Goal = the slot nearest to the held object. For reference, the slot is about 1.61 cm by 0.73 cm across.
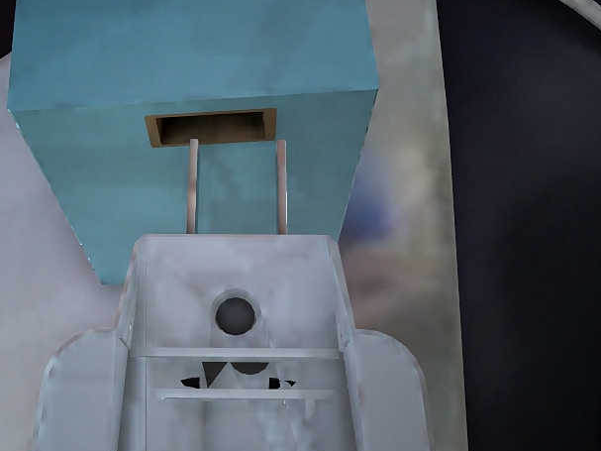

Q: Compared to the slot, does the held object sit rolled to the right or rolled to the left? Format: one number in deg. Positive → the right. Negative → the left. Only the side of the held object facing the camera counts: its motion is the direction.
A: 1

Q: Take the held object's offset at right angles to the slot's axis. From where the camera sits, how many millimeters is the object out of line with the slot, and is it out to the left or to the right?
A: 4 mm, to the right

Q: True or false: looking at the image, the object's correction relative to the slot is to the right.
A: False

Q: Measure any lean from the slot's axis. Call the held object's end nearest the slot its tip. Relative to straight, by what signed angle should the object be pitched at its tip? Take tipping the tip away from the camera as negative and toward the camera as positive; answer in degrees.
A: -3°

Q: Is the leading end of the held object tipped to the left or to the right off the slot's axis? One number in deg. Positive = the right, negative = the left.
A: 4

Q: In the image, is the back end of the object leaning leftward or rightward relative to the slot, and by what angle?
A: Leftward, 4°
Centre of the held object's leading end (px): (237, 146)
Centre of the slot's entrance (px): (212, 128)
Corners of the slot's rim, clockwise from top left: (155, 117), (266, 111), (265, 138), (161, 144)
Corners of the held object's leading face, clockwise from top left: (189, 138), (285, 138), (283, 155), (191, 154)
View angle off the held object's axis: 61°
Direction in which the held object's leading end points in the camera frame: [0.01, -0.93, 0.36]
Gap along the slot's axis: 4 mm
